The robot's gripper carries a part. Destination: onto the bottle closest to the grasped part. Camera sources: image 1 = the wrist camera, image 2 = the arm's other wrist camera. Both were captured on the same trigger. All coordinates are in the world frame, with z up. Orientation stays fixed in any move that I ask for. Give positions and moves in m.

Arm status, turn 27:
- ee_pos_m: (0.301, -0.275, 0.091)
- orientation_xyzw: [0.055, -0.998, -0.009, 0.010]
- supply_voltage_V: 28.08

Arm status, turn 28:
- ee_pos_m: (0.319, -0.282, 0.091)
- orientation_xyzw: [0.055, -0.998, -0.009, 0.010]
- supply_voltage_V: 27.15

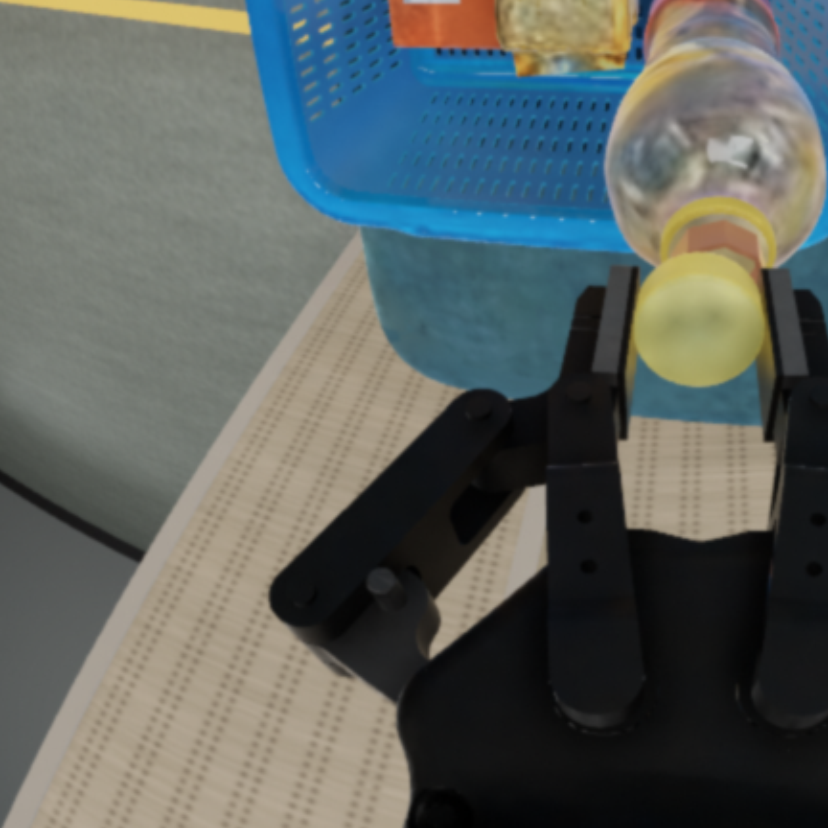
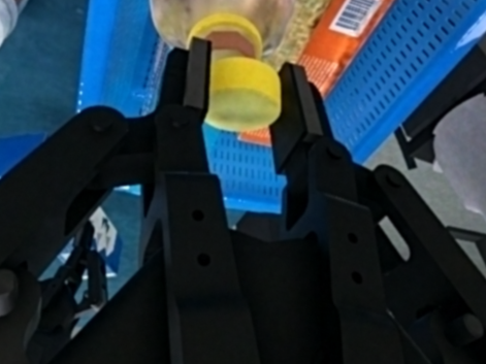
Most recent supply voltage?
27.15 V

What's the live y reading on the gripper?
-0.282

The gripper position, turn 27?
(0.301, -0.275, 0.091)
